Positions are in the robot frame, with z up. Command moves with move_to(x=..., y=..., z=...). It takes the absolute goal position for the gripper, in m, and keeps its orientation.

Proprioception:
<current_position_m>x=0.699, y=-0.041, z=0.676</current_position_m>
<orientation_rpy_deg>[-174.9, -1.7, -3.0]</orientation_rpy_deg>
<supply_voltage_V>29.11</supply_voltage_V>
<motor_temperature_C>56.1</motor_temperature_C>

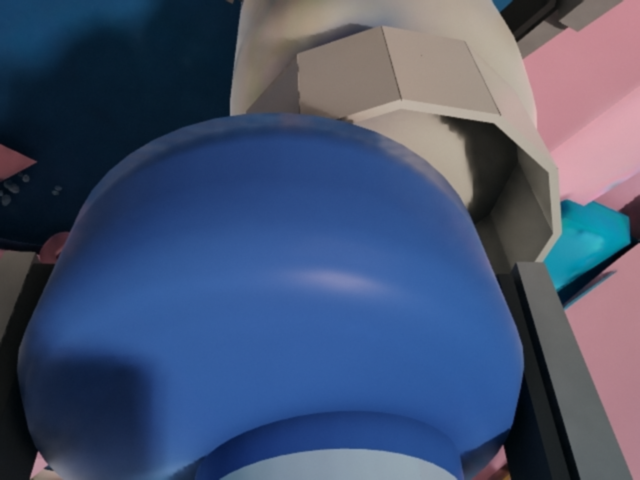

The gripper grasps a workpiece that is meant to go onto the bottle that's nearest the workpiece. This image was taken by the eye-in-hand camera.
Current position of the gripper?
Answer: x=0.699, y=-0.041, z=0.676
